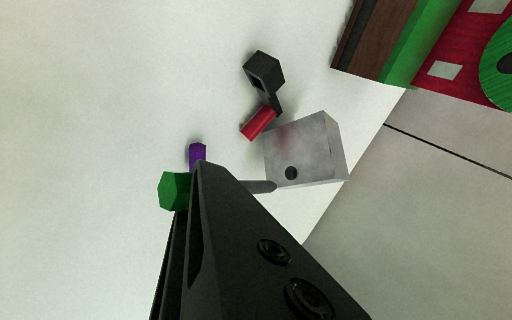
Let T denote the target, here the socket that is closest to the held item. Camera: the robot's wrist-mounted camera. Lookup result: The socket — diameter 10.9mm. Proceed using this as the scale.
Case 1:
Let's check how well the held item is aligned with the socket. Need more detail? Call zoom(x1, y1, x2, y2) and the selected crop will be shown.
zoom(210, 130, 310, 230)
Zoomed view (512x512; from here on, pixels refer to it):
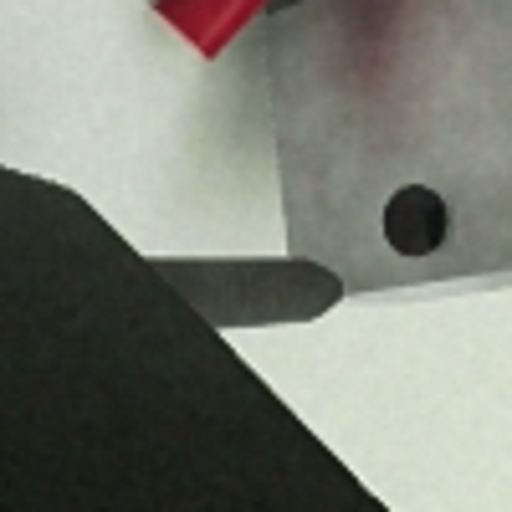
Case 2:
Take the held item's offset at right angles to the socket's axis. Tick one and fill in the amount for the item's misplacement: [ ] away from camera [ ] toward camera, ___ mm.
Toward camera, 2.7 mm
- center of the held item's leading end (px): (329, 289)
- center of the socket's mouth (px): (414, 220)
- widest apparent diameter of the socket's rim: 73 px
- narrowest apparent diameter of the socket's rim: 64 px
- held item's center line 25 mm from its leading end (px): (199, 294)
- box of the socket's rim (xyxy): [382, 184, 447, 257]
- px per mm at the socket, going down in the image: 6.7
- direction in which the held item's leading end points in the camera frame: [0.64, 0.08, 0.77]
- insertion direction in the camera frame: [0.63, 0.11, 0.77]
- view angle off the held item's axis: 34 degrees
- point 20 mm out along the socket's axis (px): (341, 211)
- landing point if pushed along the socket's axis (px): (427, 291)
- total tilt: 2 degrees
